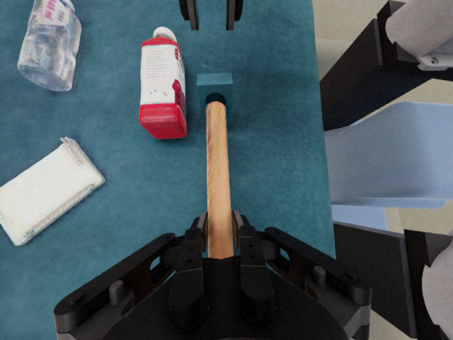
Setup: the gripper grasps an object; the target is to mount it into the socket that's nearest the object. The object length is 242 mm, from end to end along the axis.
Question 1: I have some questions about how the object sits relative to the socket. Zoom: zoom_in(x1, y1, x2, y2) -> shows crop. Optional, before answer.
zoom_in(140, 60, 260, 180)
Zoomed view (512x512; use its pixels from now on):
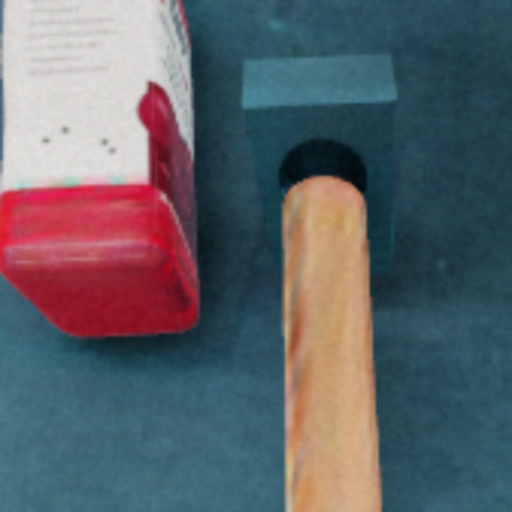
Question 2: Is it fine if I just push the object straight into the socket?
No. Swing the object's rear end 12 degrees towards the camera, pivoting on its leading end. Move the object 2 mm away from the camera. Then guide it straight in.
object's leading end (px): x=324, y=203
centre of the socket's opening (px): x=323, y=180
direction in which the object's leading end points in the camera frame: [-0.05, -0.96, 0.27]
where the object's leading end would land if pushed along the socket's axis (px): x=323, y=176
